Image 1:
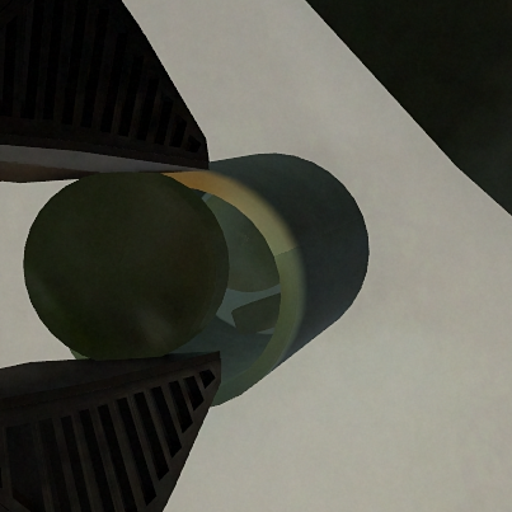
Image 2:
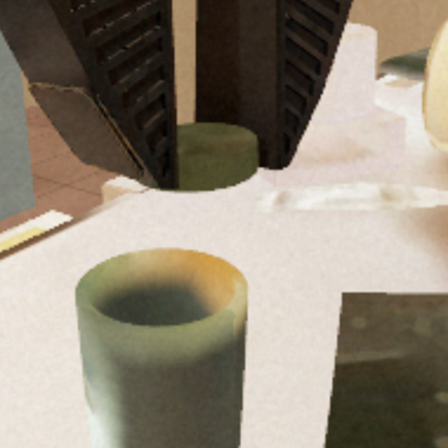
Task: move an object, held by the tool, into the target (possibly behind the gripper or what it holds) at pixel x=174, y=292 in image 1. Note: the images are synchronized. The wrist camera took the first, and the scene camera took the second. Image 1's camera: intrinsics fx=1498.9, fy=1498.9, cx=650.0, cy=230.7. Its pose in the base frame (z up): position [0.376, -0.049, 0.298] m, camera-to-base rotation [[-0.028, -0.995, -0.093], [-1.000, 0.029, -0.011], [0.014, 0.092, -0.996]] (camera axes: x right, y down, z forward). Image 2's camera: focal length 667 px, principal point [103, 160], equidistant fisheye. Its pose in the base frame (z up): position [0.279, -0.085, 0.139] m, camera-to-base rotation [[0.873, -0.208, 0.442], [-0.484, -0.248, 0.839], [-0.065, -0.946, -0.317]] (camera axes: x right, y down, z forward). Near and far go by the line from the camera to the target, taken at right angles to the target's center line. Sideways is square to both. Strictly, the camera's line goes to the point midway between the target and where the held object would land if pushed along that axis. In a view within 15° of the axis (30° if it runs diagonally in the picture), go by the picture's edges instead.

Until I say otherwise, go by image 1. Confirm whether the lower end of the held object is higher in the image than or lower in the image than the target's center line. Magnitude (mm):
Higher, 6 mm
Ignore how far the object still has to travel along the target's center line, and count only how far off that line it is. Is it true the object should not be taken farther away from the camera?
No
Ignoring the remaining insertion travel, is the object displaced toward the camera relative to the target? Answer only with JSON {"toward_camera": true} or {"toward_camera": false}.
{"toward_camera": true}
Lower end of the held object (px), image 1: [136, 262]
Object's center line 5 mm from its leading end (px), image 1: [123, 267]
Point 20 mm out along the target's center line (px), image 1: [131, 310]
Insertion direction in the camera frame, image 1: [-0.01, -0.09, 1.00]
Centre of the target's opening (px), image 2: [161, 285]
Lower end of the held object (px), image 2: [195, 171]
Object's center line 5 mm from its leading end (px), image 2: [194, 147]
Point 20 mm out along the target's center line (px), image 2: [158, 201]
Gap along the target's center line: 26 mm
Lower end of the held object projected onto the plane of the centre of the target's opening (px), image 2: [196, 280]
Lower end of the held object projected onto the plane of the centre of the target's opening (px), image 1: [190, 243]
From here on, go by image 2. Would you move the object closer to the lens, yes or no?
Yes
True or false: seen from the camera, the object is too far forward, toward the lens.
False
